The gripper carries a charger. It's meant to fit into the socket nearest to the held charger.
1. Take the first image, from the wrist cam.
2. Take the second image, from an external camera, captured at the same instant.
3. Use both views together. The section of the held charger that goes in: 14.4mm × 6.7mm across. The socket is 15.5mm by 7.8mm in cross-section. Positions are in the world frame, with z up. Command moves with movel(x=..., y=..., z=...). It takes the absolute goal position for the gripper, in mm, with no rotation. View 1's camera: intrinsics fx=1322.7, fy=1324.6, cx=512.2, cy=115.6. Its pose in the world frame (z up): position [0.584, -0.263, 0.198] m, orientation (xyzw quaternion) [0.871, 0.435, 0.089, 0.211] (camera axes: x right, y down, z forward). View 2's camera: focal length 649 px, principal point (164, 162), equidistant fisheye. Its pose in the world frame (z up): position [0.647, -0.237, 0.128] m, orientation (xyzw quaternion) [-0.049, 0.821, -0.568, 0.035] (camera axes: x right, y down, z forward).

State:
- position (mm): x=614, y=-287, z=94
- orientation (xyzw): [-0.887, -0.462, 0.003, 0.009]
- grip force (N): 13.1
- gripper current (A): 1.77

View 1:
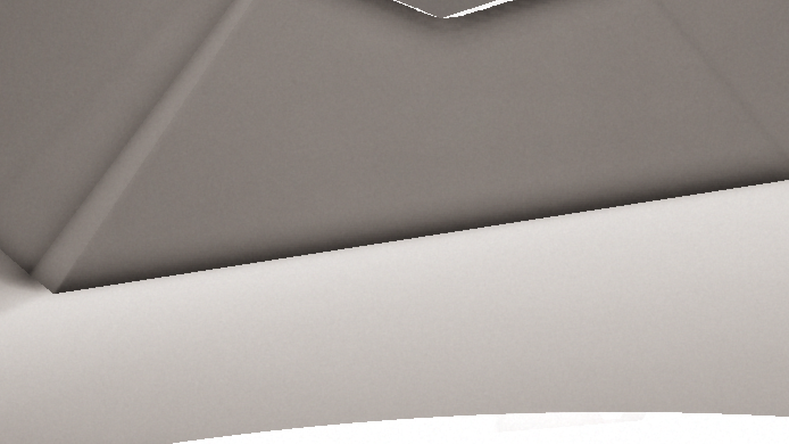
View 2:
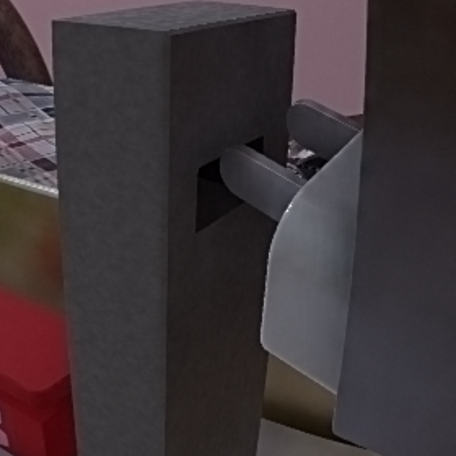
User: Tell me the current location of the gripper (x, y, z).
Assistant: x=614, y=-287, z=94

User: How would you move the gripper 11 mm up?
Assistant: movel(x=614, y=-287, z=105)

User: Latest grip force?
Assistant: 13.1 N
